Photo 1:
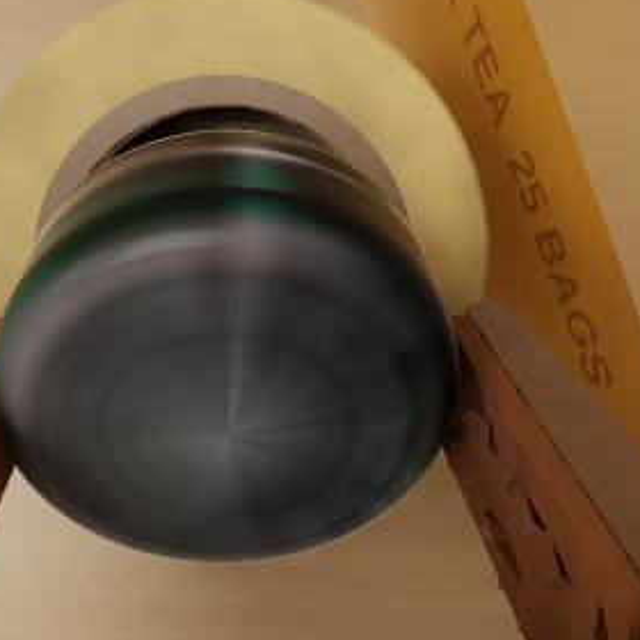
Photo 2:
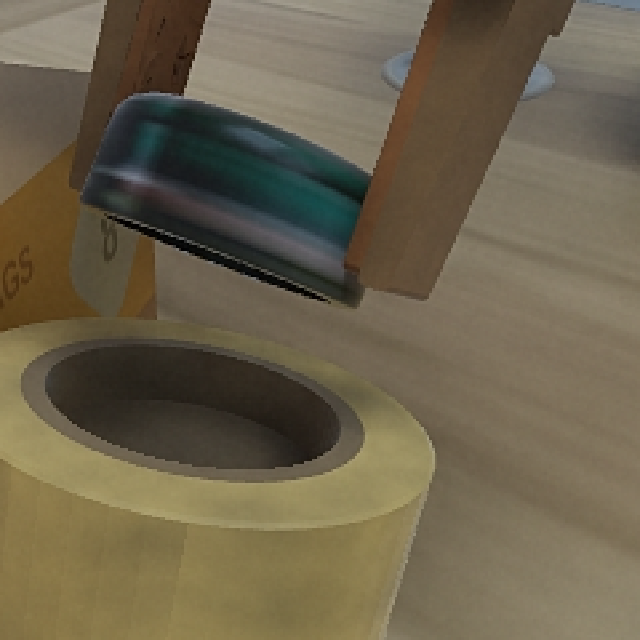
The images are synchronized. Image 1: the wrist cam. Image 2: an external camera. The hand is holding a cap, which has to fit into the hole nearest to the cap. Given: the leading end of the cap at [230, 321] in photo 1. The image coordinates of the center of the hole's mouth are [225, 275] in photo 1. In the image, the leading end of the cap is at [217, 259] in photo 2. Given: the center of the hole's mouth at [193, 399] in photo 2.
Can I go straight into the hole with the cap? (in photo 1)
No. Tilt the cap's rear end 20° up in the image, pivoting on its leading end. Then slide it straight in.
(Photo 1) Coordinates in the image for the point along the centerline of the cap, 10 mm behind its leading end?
[230, 385]
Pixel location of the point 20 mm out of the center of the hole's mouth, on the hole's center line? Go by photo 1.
[224, 314]
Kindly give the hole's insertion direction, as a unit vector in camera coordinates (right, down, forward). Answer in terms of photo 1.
[-0.04, -0.26, 0.96]
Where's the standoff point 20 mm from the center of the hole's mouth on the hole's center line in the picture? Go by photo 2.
[217, 268]
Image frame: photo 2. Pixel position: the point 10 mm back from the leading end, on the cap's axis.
[243, 190]
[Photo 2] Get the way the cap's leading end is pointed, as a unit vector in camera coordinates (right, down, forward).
[-0.36, 0.92, 0.15]
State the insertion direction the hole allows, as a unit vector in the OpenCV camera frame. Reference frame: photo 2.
[-0.15, 0.89, 0.43]
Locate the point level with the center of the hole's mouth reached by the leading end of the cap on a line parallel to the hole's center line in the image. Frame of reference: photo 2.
[192, 397]
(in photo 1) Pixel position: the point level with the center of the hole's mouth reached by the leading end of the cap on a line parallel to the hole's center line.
[230, 279]
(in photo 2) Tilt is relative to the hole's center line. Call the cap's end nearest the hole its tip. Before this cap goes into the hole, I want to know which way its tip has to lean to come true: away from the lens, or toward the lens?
Away from the lens
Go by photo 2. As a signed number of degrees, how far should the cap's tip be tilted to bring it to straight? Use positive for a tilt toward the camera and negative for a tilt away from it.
-17°
